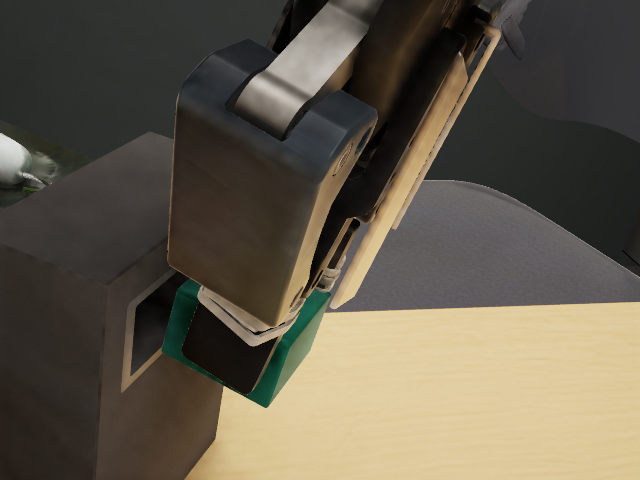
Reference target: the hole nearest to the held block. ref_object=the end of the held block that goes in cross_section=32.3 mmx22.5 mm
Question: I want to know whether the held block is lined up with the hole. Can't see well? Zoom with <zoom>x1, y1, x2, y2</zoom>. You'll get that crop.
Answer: <zoom>80, 160, 360, 440</zoom>
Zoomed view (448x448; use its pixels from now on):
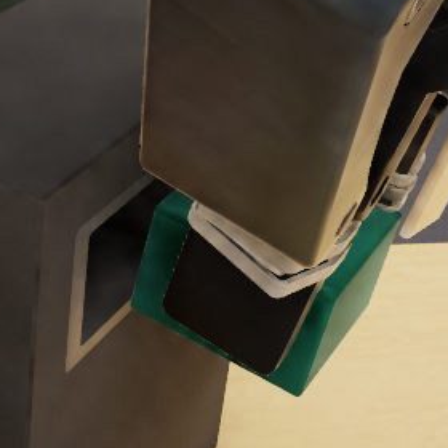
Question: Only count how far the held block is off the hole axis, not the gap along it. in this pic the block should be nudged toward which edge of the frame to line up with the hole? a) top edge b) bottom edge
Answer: b
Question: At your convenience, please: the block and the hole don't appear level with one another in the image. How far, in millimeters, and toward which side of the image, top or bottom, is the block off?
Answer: Toward the top, 8 mm
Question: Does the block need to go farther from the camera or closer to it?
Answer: Closer to the camera, by 7 mm.
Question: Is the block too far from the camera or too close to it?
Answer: Too far from the camera, by 7 mm.
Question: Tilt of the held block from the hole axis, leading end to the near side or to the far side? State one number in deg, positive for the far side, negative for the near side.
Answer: -4
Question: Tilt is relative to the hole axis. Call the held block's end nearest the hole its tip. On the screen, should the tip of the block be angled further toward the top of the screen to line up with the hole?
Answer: No
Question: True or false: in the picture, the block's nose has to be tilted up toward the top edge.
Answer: False
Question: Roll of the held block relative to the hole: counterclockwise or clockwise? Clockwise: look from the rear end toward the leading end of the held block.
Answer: Clockwise
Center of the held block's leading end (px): (186, 216)
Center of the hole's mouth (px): (137, 244)
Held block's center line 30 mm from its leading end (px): (334, 291)
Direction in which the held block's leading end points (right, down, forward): [-0.89, -0.42, 0.18]
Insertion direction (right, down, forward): [-0.92, -0.32, 0.24]
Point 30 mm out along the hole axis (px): (292, 306)
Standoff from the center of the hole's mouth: 4 mm
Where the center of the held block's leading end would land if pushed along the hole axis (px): (167, 209)
